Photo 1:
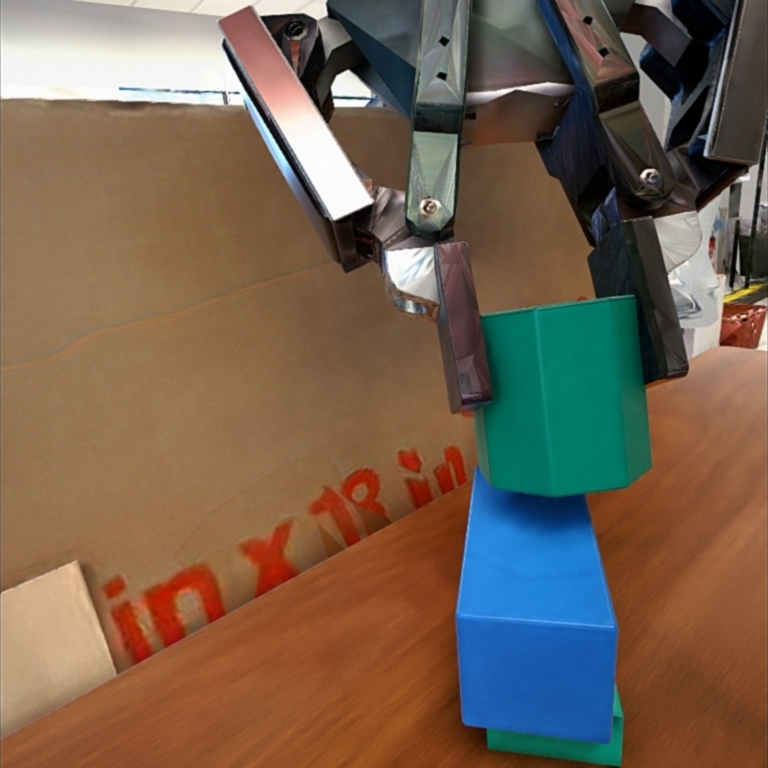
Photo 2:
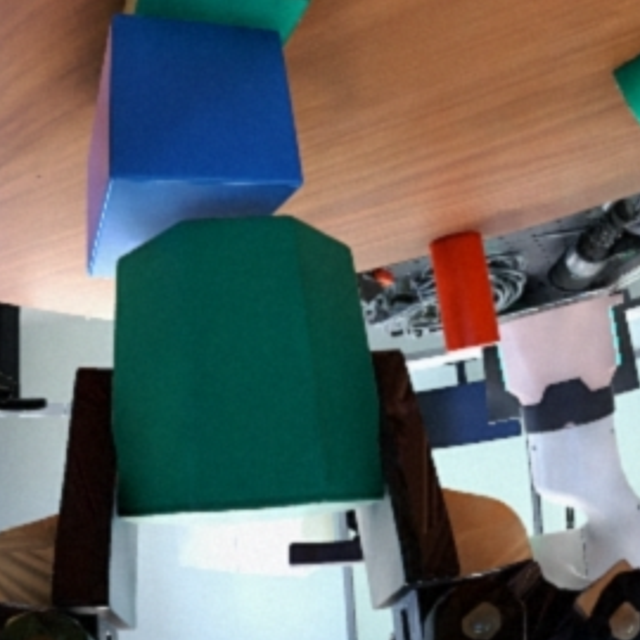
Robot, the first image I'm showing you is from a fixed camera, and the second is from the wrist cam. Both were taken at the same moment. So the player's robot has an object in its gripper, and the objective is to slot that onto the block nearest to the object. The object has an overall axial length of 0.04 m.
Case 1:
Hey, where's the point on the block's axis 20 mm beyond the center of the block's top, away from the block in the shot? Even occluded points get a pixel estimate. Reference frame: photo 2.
[177, 349]

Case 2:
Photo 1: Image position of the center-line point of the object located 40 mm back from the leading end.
[545, 307]

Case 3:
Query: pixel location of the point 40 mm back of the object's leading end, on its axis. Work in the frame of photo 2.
[251, 516]

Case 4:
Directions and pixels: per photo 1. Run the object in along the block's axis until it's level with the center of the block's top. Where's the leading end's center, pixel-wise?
[560, 501]

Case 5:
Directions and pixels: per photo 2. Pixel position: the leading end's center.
[233, 274]

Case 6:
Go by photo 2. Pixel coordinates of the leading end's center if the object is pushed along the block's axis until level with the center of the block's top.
[229, 225]

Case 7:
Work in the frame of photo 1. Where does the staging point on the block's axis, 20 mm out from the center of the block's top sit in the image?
[527, 449]

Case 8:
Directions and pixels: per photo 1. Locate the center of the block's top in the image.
[528, 525]

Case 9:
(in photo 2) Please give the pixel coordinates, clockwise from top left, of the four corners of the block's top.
[107, 177], [307, 184], [208, 279], [86, 278]

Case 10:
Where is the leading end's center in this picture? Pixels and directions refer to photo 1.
[561, 470]

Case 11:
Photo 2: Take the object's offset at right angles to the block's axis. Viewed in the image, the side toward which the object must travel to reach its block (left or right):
Left

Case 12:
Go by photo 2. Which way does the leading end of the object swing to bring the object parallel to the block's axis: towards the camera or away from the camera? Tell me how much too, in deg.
Towards, 14 degrees

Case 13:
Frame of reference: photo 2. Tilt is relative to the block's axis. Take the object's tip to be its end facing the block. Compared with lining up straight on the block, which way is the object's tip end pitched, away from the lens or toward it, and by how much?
Away from the lens, 14°

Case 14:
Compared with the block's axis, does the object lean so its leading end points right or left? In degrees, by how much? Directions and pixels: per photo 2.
Right, 1 degree

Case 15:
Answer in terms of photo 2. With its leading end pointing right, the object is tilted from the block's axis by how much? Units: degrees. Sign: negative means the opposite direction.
+1

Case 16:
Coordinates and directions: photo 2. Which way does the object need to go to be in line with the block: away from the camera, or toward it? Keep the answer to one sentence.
It needs to go away from the camera.

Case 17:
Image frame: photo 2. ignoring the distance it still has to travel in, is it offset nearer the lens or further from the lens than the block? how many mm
nearer the lens, 9 mm

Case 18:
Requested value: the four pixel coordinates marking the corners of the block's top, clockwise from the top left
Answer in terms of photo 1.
[474, 463], [579, 465], [620, 629], [454, 615]

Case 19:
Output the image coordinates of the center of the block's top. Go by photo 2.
[172, 242]

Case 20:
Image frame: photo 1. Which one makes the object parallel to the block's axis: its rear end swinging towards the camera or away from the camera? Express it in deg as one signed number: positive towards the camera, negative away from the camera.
+13
